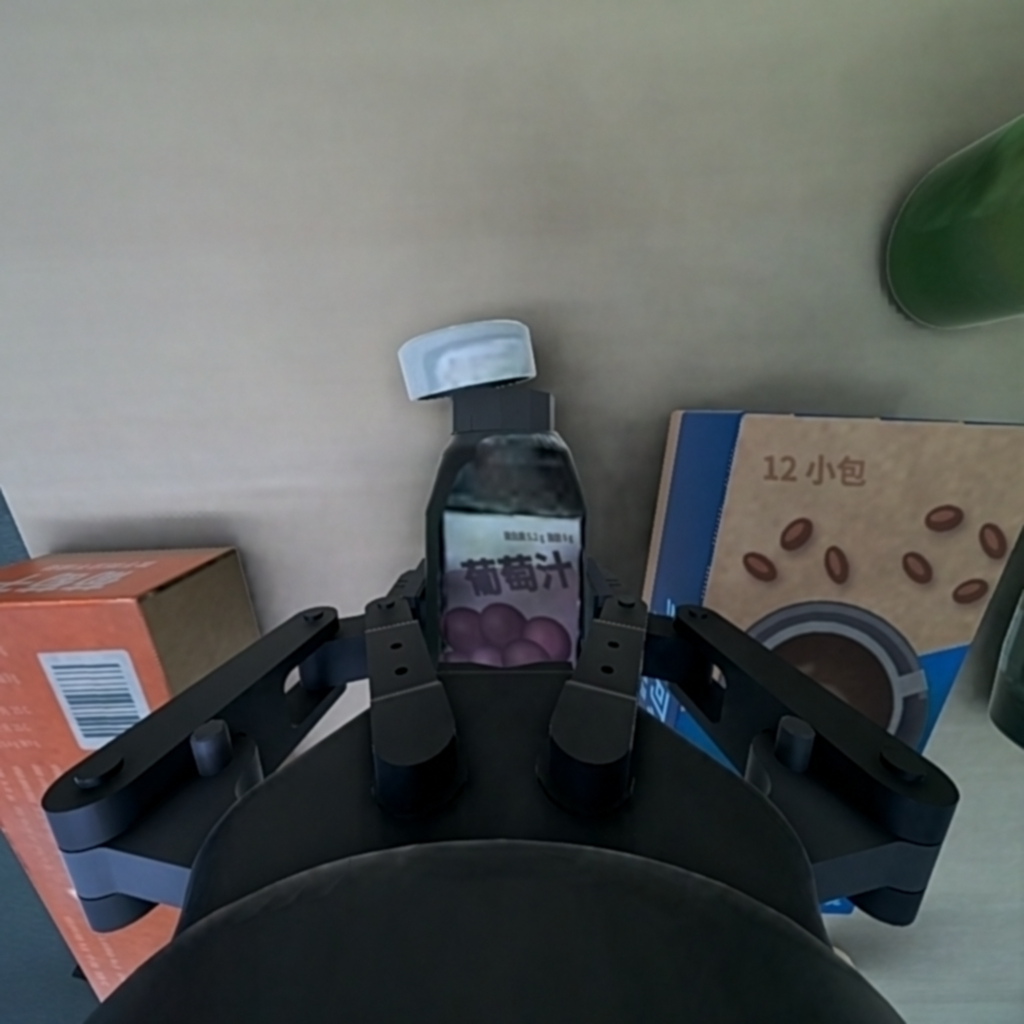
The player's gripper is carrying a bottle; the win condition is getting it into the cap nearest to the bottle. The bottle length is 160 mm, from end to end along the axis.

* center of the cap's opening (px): (473, 388)
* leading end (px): (502, 397)
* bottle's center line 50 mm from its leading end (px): (503, 536)
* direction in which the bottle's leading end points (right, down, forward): [-0.01, -0.99, -0.12]

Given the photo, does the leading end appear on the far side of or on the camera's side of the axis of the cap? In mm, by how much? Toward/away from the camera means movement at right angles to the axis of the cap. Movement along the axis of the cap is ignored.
Unclear from this view: somewhere between 5.0 mm to the camera's side and 13.0 mm to the far side. A closer look or another angle would help.

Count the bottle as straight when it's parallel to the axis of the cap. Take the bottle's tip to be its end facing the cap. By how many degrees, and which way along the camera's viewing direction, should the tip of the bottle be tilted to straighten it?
8.0° toward the camera

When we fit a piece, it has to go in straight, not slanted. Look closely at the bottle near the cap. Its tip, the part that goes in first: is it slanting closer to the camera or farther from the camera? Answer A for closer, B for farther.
B

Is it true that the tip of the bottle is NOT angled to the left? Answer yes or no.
yes

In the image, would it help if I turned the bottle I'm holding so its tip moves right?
No
